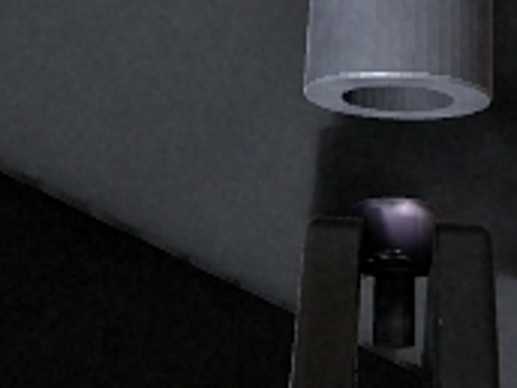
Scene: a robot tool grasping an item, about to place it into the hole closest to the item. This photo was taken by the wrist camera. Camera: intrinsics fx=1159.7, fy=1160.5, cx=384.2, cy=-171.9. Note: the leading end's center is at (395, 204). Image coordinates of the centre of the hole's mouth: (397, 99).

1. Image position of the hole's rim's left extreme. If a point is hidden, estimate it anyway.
(340, 97)
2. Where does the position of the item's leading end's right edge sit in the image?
(443, 205)
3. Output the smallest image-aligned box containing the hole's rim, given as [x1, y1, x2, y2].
[340, 85, 454, 111]
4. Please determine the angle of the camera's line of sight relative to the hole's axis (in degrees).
77 degrees
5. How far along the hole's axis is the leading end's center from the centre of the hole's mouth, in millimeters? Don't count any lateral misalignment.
12.4 mm
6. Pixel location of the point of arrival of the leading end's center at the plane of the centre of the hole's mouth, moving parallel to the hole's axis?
(399, 103)
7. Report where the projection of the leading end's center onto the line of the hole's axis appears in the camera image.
(394, 201)
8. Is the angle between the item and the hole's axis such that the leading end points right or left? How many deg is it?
left, 1 degree
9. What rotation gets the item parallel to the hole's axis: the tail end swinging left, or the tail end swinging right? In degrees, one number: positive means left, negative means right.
1
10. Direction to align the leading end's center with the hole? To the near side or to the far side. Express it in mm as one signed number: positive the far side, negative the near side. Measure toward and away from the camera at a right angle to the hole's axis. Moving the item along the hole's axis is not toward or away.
-2.4
